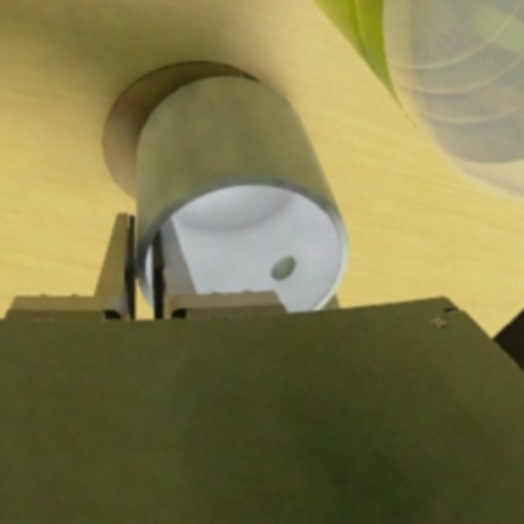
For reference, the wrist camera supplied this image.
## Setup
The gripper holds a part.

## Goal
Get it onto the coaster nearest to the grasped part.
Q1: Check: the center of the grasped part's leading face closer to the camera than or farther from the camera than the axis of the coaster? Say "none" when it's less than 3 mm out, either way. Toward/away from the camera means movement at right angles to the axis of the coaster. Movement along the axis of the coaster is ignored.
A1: none
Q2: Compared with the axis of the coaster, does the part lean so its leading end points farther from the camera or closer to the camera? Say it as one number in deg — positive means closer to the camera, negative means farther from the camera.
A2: -10
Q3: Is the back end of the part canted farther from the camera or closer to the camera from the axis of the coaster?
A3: closer
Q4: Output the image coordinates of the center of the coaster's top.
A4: x=196, y=148
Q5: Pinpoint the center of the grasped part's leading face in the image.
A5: x=223, y=158
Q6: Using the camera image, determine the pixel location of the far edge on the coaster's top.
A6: x=206, y=216
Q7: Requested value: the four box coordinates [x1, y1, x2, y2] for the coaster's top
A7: [102, 63, 288, 216]
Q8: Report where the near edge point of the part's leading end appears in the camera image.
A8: x=213, y=76
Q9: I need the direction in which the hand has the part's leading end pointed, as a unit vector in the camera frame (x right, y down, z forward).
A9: [0.03, -0.52, 0.85]
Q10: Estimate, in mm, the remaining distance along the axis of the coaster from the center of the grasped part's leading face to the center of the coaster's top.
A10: 12 mm
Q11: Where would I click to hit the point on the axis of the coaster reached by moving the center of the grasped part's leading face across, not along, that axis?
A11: x=197, y=162
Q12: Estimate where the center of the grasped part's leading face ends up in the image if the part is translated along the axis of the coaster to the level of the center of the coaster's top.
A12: x=221, y=145
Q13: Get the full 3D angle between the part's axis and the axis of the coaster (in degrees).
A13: 10°
